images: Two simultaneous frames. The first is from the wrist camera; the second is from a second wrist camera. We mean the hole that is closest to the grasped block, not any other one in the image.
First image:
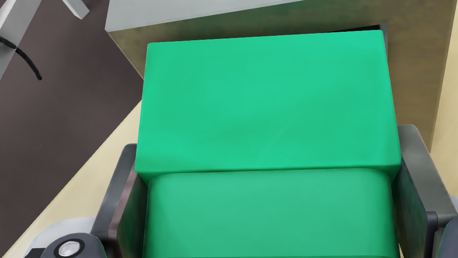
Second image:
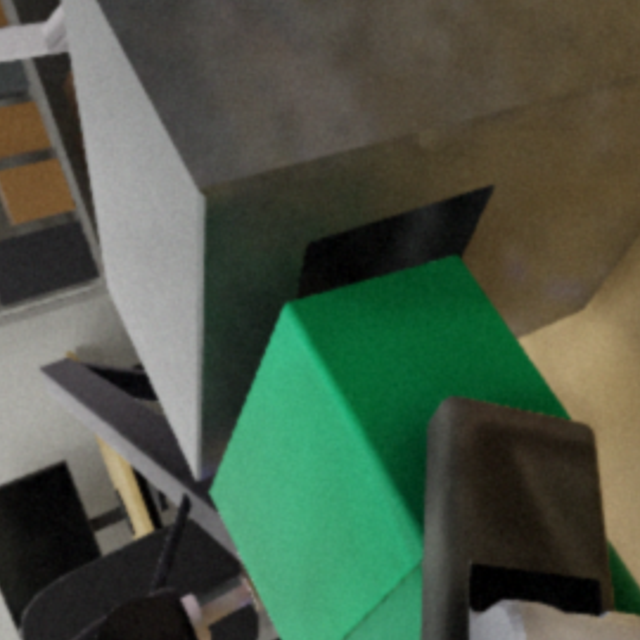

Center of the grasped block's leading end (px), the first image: [264, 68]
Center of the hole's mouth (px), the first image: [281, 71]
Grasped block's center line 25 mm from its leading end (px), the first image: [266, 146]
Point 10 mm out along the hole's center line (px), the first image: [282, 98]
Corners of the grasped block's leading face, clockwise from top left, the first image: [146, 42], [383, 29], [367, 90], [171, 99]
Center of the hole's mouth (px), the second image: [370, 319]
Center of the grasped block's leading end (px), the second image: [323, 383]
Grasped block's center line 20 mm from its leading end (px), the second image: [380, 482]
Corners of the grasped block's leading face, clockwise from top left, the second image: [283, 302], [460, 252], [348, 434], [207, 493]
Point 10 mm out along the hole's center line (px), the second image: [397, 364]
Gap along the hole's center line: 7 mm
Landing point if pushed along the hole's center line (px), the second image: [305, 352]
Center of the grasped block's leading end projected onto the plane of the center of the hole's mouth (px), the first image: [264, 49]
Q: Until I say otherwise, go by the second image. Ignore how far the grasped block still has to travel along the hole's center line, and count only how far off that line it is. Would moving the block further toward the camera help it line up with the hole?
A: No
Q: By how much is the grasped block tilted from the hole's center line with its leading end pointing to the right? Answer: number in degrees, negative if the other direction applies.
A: -1
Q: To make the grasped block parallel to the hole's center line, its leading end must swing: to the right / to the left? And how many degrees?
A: 1 degree right
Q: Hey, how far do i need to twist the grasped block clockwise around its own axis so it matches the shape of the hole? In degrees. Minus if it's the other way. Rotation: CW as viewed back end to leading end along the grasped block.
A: -9
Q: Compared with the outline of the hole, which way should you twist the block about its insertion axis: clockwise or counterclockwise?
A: Twist it counterclockwise.
